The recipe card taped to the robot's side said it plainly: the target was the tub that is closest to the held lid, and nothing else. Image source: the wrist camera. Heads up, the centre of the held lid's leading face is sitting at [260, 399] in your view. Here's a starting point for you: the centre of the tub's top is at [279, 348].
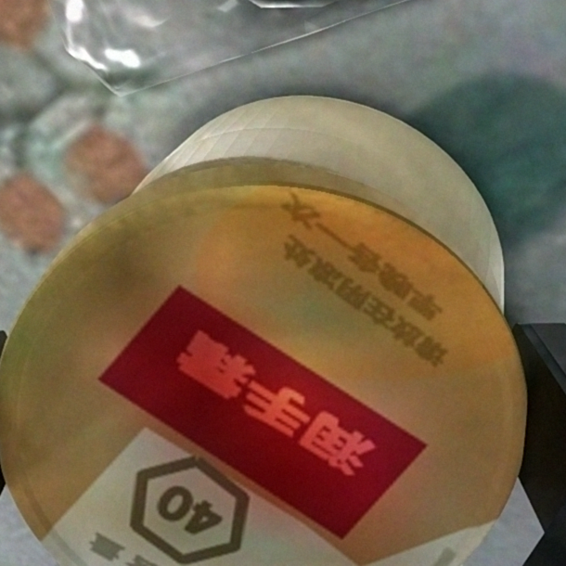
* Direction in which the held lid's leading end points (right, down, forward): [0.00, -0.36, 0.93]
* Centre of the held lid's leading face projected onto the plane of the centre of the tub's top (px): [284, 346]

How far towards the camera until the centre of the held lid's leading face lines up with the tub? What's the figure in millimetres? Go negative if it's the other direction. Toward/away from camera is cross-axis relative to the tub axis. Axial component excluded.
-0.8

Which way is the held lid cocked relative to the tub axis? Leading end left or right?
Left

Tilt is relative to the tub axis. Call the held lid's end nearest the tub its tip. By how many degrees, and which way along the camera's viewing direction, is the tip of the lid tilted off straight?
14.5° away from the camera

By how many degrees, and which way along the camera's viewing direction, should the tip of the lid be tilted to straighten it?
14.5° toward the camera
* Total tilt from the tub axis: 19.2°
